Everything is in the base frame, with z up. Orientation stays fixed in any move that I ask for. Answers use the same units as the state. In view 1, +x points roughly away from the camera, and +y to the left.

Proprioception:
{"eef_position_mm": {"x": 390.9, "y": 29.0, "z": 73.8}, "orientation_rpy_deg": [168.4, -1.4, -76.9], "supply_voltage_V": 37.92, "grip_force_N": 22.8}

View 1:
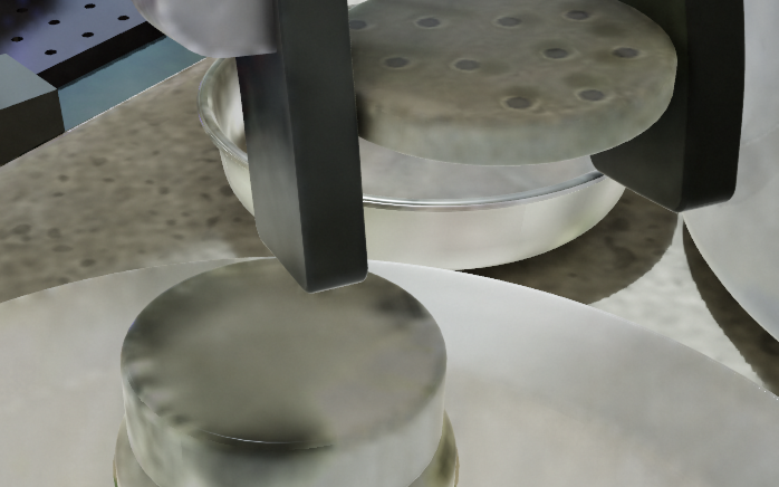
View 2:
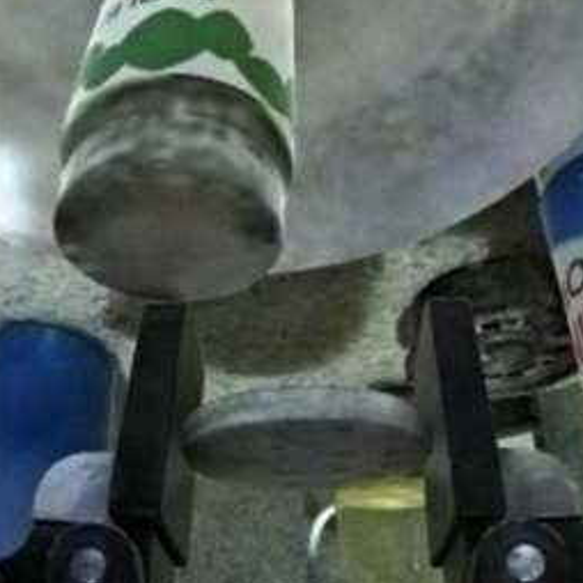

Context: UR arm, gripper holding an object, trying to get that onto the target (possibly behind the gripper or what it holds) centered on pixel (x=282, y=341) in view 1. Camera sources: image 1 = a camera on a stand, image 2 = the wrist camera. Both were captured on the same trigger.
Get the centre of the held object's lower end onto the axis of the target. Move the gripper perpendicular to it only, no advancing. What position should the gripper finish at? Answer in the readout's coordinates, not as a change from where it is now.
{"x": 390.2, "y": 52.9, "z": 73.8}

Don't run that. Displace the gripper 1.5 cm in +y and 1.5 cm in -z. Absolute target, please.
{"x": 390.9, "y": 44.0, "z": 58.8}
